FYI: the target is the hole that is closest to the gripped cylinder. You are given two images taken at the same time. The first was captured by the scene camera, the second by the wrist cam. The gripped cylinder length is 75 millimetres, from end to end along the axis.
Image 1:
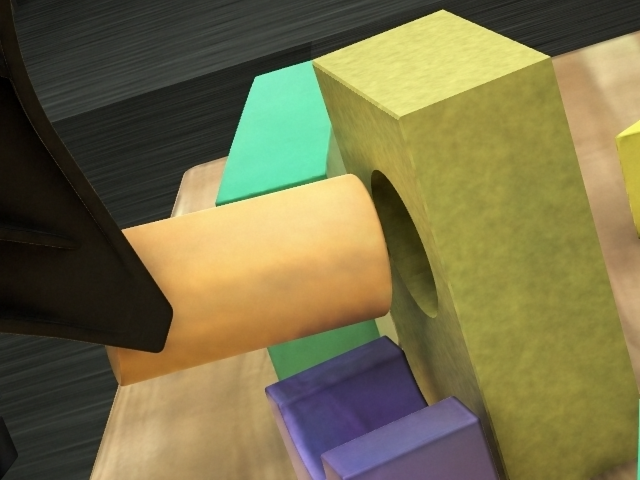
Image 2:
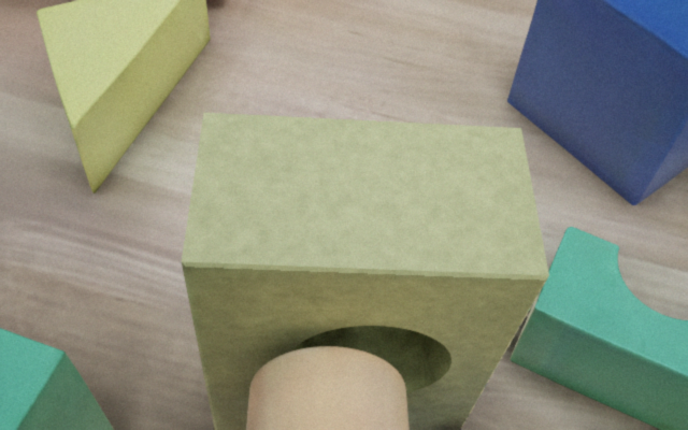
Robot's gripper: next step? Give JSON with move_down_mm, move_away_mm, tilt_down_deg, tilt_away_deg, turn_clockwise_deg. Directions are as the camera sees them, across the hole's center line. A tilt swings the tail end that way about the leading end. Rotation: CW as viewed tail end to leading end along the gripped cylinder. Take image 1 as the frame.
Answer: {"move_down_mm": 3.5, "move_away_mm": -9.7, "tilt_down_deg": 8, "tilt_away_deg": 3, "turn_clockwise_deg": 0}
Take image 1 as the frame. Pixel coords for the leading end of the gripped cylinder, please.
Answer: (368, 244)
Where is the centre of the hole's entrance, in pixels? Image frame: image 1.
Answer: (403, 244)
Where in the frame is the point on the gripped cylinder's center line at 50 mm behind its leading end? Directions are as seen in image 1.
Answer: (192, 287)
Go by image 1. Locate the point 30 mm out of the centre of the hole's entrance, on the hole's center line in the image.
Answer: (301, 285)
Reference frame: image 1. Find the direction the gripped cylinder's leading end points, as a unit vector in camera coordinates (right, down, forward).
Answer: [0.95, -0.23, 0.22]
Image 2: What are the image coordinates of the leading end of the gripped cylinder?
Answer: (327, 390)
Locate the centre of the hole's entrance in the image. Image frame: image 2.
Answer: (368, 365)
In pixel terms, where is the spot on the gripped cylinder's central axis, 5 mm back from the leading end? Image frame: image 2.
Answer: (327, 409)
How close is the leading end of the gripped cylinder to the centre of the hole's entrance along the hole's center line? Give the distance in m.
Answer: 0.0070 m
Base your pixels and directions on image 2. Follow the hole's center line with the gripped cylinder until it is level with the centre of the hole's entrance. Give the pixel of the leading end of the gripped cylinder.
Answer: (327, 364)
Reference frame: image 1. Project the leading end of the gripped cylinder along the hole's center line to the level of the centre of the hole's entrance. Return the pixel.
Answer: (391, 235)
